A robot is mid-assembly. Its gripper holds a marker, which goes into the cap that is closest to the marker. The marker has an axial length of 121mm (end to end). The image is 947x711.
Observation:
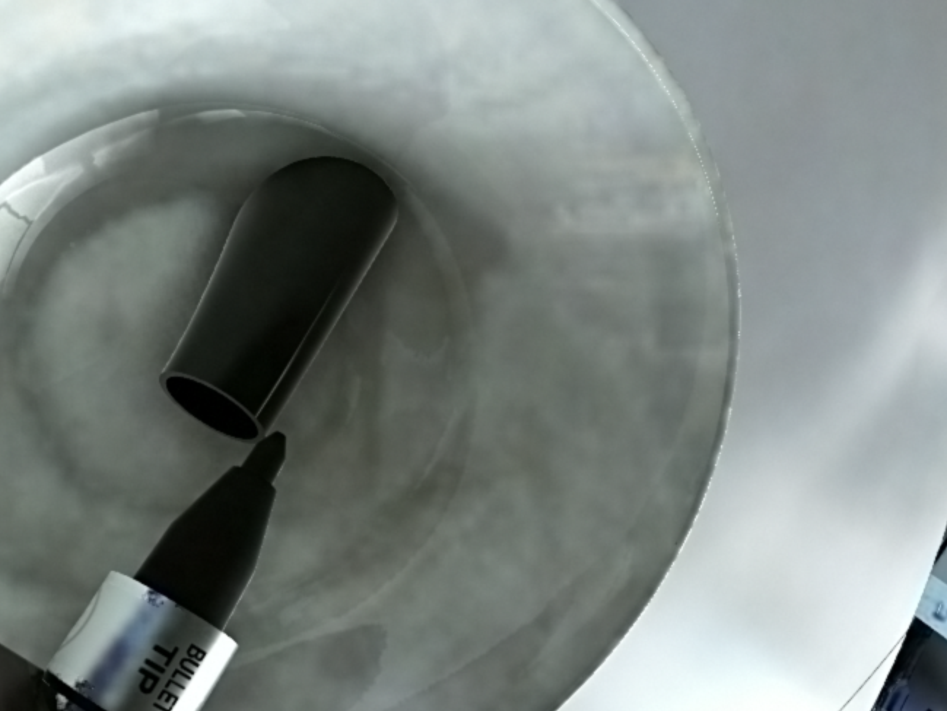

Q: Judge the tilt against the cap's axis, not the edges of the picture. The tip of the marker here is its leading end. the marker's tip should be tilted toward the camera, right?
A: yes

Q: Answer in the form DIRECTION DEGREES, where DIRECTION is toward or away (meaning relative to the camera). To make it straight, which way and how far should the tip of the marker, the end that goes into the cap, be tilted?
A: toward 3

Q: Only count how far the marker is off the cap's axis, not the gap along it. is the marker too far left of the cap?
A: no

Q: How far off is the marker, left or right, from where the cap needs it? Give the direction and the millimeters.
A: 9 mm right

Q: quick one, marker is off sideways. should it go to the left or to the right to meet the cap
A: to the left

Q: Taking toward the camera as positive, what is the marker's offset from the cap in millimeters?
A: 8 mm

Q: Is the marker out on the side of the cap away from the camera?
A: No

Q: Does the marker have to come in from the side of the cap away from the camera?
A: No
